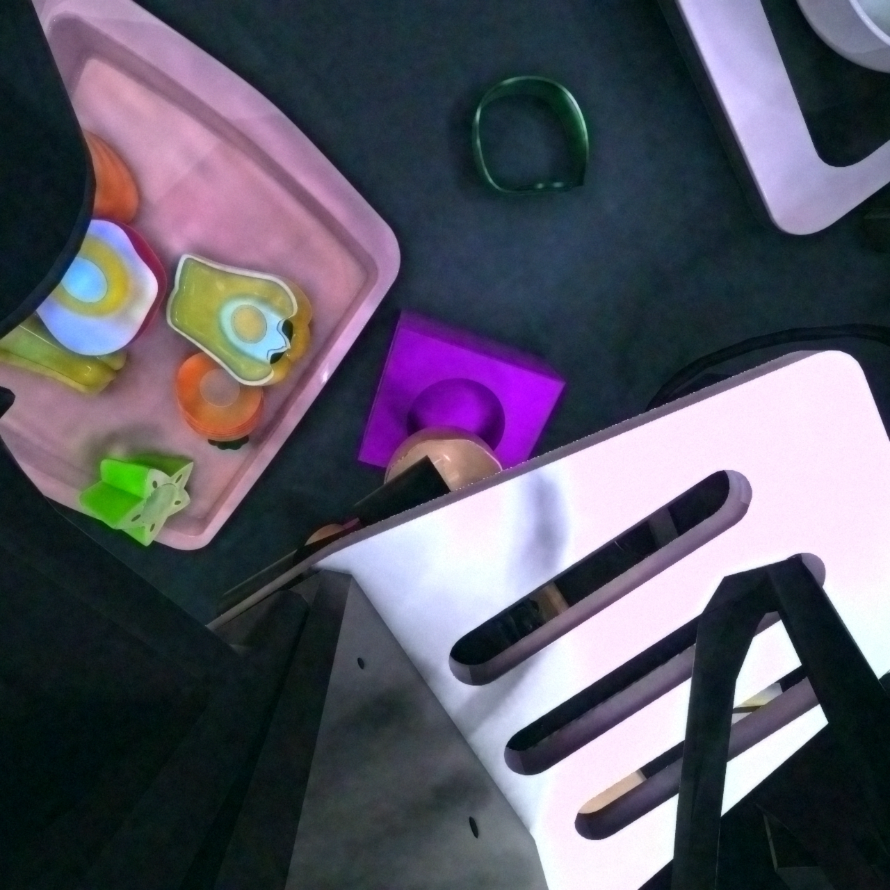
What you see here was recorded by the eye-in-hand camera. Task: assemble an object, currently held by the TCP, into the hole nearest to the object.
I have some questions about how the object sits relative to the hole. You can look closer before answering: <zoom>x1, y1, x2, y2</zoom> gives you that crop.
<zoom>360, 310, 560, 510</zoom>
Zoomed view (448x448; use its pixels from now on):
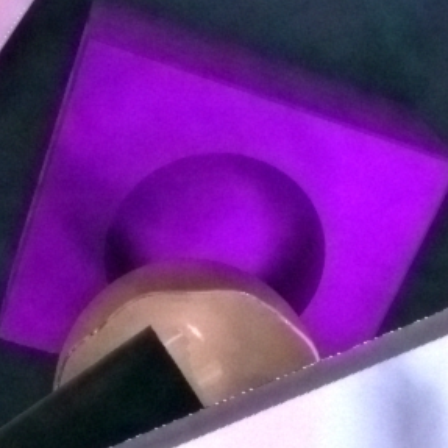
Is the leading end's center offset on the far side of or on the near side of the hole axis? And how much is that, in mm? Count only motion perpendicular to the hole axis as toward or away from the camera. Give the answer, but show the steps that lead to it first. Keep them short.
Leading end at (178, 323), hole at (215, 259)
Gap along the axis ≈ 16.5 mm
Pushed straight in, it lands at (175, 284)
Its miss has a component of 20.5 px to the far side
Scale that way ≈ 4.45 px/mm
Offset = 20.5 / 4.45 = 4.6 mm
Final answer: far side, 4.6 mm
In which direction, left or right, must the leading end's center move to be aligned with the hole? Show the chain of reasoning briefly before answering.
Leading end at (178, 323), hole at (215, 259)
Gap along the axis ≈ 16.5 mm
Pushed straight in, it lands at (175, 284)
Its miss has a component of 42.5 px left
Scale that way ≈ 4.93 px/mm
Offset = 42.5 / 4.93 = 8.6 mm
Final answer: right
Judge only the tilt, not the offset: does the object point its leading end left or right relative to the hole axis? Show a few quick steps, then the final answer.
Leading end at (178, 323)
10 mm back along its center line: (182, 350)
If it were straight, that would be at (181, 349)
The difference has a component of 1.5 px right
At about 5.56 px/mm, that's 1.5 / 5.56 = 0.3 mm
Its rear end leans asin(0.3 / 10) = 2° that way, so its leading end points left
Final answer: left
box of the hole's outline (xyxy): [104, 152, 324, 355]
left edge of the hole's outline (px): (105, 273)
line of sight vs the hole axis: 25°
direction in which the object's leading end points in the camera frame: [-0.08, -0.47, 0.88]
